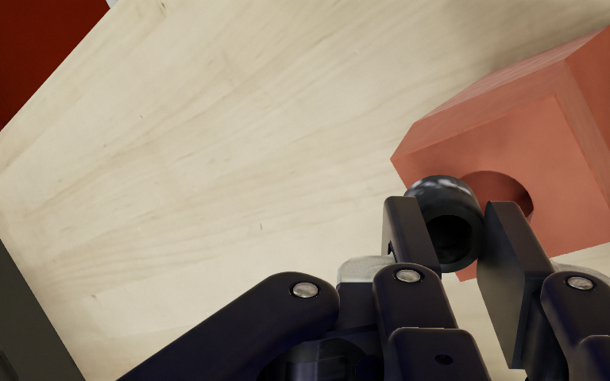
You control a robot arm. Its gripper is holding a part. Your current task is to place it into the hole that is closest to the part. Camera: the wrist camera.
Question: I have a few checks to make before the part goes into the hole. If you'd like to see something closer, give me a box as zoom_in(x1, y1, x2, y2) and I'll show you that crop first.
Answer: zoom_in(320, 50, 610, 340)
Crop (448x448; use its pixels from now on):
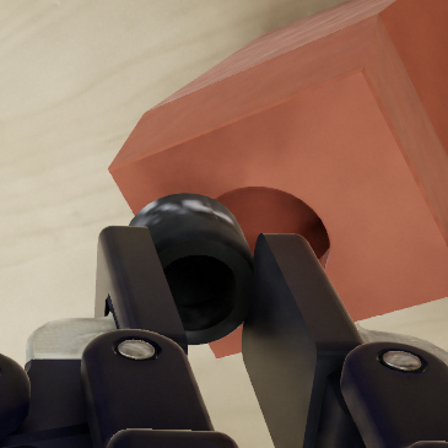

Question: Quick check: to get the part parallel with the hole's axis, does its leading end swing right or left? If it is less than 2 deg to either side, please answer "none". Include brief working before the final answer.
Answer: Leading end at [181, 248]
10 mm back along its center line: [189, 274]
If it were straight, that would be at [167, 279]
The difference has a component of 18.6 px right
At about 6.33 px/mm, that's 18.6 / 6.33 = 2.9 mm
Its tail end leans asin(2.9 / 10) = 17° that way, so its leading end points left
Final answer: right

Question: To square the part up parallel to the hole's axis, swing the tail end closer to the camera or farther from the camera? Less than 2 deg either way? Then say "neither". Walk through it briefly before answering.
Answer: Leading end at [181, 248]
10 mm back along its center line: [189, 274]
If it were straight, that would be at [167, 279]
The difference has a component of 10.5 px closer to the camera
At about 5.13 px/mm, that's 10.5 / 5.13 = 2.0 mm
Its tail end leans asin(2.0 / 10) = 12° that way, so its leading end points farther from the camera
Final answer: farther
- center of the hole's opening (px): [260, 245]
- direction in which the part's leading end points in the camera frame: [0.05, -0.39, 0.92]
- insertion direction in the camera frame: [0.38, -0.47, 0.80]
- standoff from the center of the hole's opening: 13.4 mm
